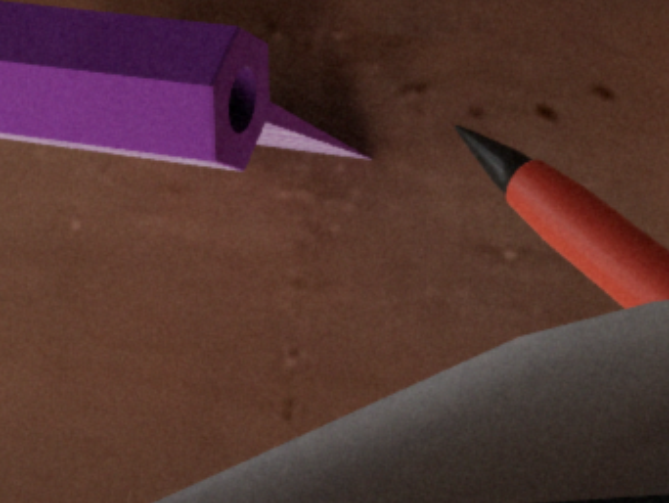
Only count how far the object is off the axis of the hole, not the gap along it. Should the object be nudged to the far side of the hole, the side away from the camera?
No

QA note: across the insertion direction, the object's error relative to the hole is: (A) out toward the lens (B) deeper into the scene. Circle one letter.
B

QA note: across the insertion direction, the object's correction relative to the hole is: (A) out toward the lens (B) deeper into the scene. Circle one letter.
A

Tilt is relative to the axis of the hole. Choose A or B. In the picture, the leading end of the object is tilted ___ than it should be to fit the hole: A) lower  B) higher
B

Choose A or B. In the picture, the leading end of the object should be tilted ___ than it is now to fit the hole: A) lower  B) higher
A

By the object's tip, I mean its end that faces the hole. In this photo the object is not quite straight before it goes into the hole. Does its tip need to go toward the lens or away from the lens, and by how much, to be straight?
Toward the lens, 21°

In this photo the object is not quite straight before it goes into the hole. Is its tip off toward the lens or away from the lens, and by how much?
Away from the lens, 21°
